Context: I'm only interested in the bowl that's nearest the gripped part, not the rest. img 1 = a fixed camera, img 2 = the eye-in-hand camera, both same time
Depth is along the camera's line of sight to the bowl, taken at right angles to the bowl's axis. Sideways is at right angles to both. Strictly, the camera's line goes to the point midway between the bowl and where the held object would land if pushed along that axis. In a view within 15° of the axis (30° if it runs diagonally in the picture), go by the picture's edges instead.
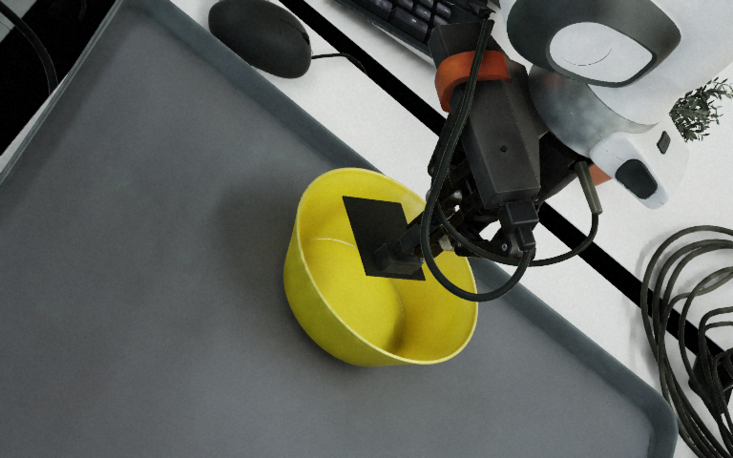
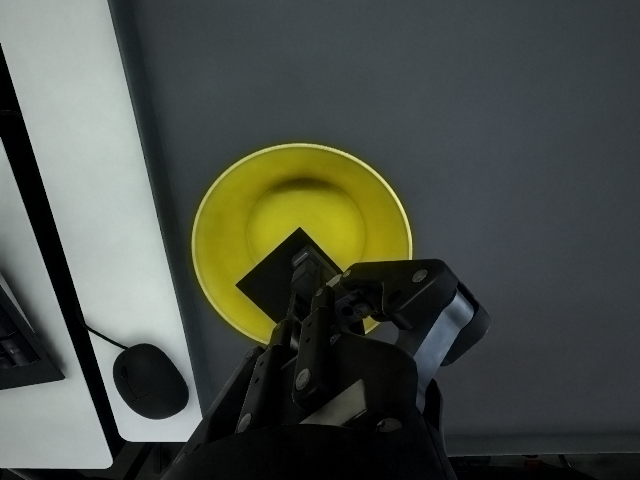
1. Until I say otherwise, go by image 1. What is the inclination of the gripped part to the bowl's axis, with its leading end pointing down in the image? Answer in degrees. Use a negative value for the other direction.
-1
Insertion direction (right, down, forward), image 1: [-0.59, 0.50, 0.64]
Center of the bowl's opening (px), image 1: (389, 262)
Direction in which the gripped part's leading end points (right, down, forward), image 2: [0.02, -0.28, 0.96]
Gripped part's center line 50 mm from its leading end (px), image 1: (422, 206)
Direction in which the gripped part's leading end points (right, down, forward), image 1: [-0.59, 0.50, 0.63]
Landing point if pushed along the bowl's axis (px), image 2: (295, 278)
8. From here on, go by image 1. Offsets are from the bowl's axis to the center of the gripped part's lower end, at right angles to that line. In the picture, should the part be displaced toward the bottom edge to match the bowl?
Yes
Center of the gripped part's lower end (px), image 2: (293, 283)
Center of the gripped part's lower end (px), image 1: (383, 239)
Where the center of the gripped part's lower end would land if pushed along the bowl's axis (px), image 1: (376, 244)
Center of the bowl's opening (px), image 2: (301, 259)
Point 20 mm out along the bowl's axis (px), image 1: (405, 250)
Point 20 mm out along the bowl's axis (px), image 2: (299, 269)
